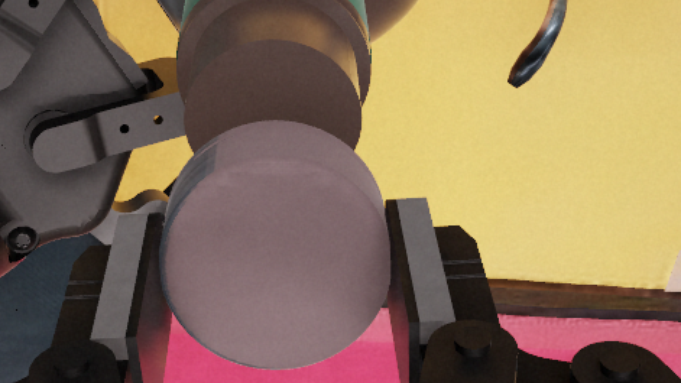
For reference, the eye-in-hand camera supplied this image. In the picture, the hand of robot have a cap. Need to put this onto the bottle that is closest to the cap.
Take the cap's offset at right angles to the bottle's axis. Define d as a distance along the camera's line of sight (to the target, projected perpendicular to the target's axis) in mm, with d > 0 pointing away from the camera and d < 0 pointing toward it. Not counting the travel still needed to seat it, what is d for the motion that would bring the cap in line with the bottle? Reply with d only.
-17.0

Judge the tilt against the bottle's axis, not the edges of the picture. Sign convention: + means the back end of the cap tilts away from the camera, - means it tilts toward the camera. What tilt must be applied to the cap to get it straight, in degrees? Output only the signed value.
+10

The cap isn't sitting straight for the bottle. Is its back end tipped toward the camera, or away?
Toward
